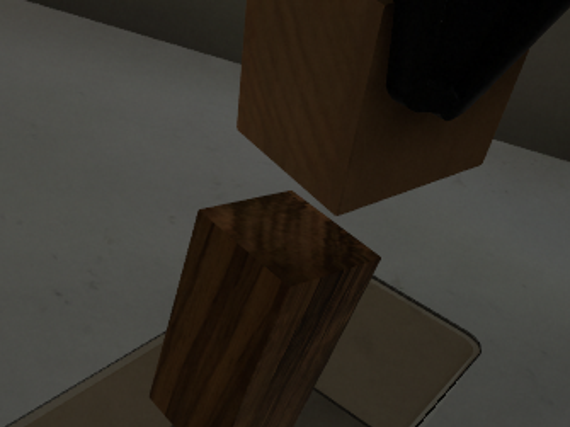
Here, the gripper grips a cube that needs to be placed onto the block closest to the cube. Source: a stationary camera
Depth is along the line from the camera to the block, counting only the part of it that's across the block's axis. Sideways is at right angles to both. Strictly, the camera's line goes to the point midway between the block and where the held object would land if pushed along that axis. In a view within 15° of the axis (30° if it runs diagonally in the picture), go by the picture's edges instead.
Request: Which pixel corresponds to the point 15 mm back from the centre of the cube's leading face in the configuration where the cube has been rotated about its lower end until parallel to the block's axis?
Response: (394,53)
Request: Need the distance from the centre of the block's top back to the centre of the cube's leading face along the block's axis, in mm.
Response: 26 mm
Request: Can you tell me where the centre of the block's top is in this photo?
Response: (290,232)
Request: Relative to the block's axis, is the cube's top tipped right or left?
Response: left
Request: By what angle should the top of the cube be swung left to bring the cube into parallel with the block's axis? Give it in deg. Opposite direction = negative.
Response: -10
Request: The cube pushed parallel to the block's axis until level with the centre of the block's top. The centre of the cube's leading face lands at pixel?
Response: (301,270)
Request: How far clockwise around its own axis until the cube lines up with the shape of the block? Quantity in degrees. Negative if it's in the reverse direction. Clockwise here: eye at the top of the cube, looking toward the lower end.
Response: -8
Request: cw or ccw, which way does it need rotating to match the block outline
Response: ccw
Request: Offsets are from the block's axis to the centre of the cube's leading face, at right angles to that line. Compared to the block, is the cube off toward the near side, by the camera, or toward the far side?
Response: Toward the near side, 13 mm.
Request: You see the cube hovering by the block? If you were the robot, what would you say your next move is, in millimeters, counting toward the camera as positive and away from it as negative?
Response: -13 mm
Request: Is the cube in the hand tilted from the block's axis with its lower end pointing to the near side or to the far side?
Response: far side
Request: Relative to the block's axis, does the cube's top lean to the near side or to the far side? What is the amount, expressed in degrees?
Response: near side, 10°
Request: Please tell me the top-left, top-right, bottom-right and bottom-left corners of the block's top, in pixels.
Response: (196,208), (292,188), (384,257), (289,287)
